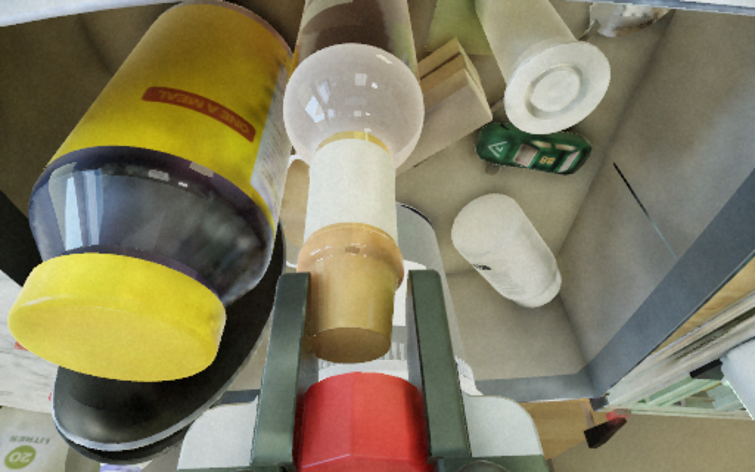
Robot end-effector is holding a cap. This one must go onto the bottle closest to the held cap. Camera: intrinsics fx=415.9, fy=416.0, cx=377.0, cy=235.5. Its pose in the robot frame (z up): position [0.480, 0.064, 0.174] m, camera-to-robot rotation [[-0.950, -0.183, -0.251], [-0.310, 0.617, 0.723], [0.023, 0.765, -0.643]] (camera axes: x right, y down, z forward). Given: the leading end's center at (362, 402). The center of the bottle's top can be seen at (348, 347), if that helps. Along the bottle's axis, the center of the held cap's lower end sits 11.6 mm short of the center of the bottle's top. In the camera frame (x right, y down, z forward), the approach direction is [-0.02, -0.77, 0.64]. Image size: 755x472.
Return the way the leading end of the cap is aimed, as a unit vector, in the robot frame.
[-0.04, 0.14, -0.99]

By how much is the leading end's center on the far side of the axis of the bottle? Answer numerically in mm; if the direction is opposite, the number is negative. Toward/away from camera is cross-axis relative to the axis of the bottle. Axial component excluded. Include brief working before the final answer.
Leading end at (362, 402), bottle at (348, 347)
Gap along the axis ≈ 11.6 mm
Pushed straight on, it lands at (362, 347)
Its miss has a component of 0.5 px away from the camera
Scale that way ≈ 2.04 px/mm
Offset = 0.5 / 2.04 = 0.2 mm
=> 0.2

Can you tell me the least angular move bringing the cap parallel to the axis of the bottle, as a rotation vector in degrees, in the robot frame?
[-8, -2, 0]

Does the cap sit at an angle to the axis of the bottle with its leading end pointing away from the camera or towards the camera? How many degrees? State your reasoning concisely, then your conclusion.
If it were straight, the cap would be seen about 72° from end-on
It's seen about 63° from end-on
Its tail end leans 72 - 63 = 9° towards the camera, so its leading end points away from the camera
=> 9 degrees away
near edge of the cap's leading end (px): (363, 370)
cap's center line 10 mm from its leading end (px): (362, 456)
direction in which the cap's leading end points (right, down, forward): [-0.03, -0.66, 0.75]
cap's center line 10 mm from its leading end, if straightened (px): (362, 458)
